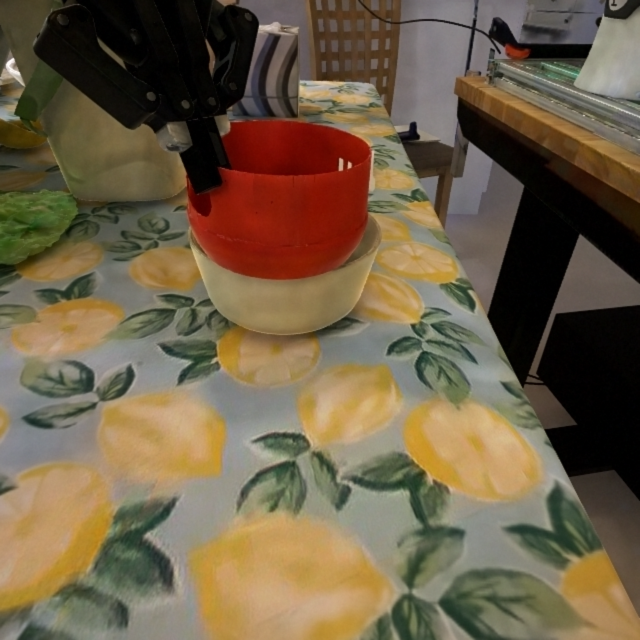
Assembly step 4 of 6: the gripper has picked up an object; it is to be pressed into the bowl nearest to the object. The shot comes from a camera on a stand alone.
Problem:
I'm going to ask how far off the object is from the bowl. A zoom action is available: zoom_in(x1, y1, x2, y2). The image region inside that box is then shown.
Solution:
zoom_in(60, 90, 430, 460)
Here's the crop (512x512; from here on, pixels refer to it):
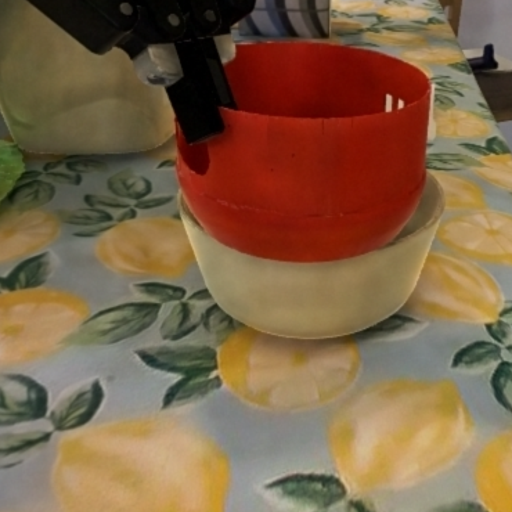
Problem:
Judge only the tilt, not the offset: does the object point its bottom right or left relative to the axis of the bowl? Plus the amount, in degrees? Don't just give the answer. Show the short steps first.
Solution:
Bottom at (302,210)
50 mm back along its center line: (302,115)
If it were straight, that would be at (301,115)
The difference has a component of 1.4 px right
At about 2.1 px/mm, that's 1.4 / 2.1 = 0.7 mm
Its tail end leans asin(0.7 / 50) = 1° that way, so its bottom points left
Final answer: 1° left
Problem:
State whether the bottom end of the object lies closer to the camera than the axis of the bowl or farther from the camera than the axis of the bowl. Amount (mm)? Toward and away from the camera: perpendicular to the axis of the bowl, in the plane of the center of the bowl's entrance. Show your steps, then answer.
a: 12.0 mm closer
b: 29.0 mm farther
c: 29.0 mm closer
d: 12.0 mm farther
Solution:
Bottom at (302,210), bowl at (312,190)
Gap along the axis ≈ 2.0 mm
Pushed straight in, it lands at (302,214)
Its miss has a component of 23.8 px closer to the camera
Scale that way ≈ 0.82 px/mm
Offset = 23.8 / 0.82 = 29.0 mm
Final answer: c
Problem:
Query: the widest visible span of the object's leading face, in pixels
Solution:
207
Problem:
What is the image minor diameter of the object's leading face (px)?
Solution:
95
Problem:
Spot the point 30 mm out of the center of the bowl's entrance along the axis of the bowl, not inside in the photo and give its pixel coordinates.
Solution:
(312,138)
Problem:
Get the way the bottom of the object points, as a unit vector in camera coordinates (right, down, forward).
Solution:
[-0.05, 0.82, 0.57]
